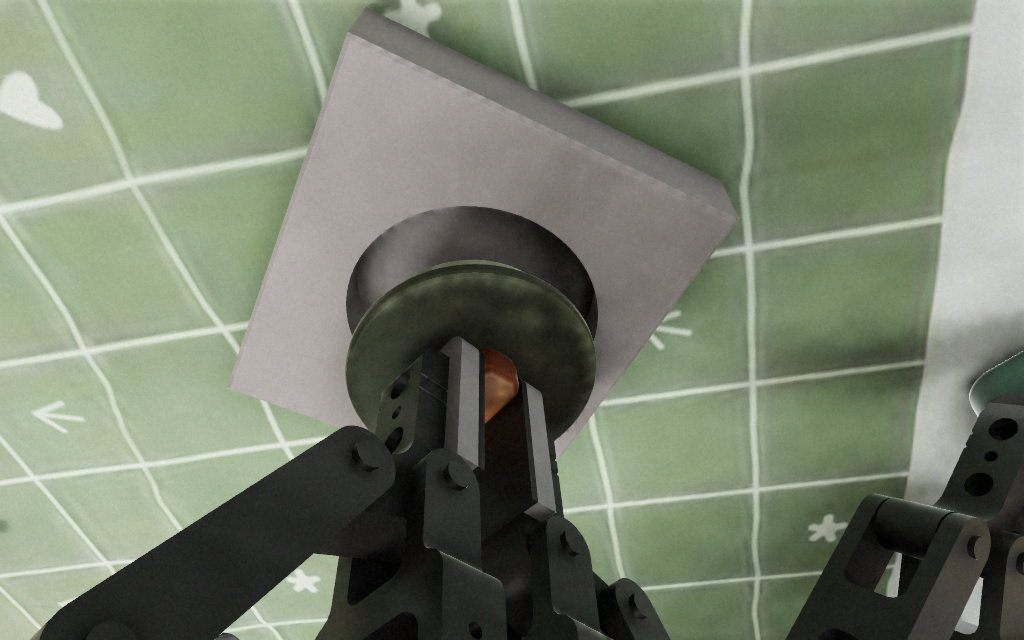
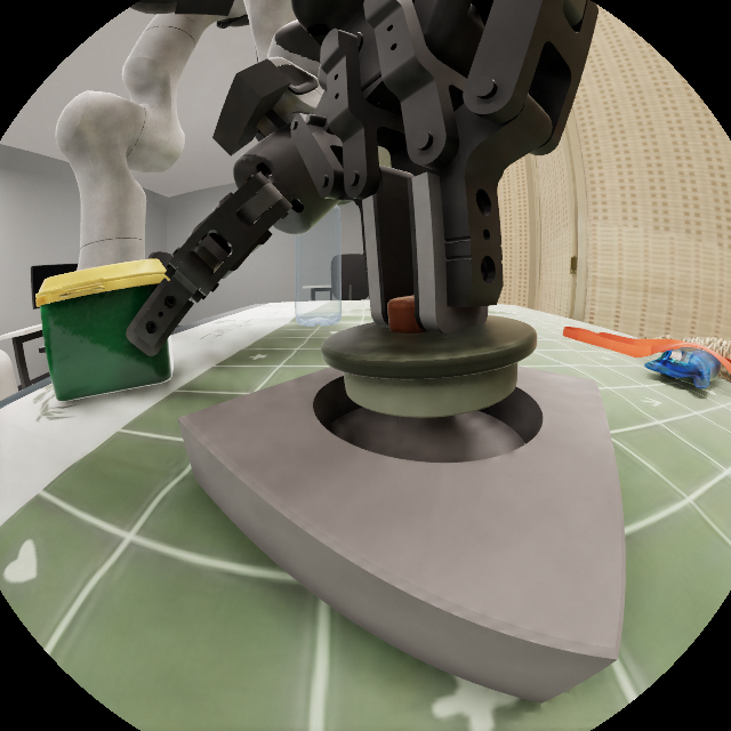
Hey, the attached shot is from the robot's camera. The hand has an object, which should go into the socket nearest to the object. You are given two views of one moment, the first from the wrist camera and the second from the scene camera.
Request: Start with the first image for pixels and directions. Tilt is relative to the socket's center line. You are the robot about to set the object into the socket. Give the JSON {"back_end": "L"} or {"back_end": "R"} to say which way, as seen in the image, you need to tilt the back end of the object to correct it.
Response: {"back_end": "L"}

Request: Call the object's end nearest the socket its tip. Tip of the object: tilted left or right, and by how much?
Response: Left by 6°

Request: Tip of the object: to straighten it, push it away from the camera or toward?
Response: Toward

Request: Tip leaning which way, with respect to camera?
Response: Away from the camera.

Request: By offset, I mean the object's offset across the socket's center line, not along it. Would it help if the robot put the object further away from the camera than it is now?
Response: No

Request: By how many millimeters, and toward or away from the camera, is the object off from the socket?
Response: 5.3 mm away from the camera.
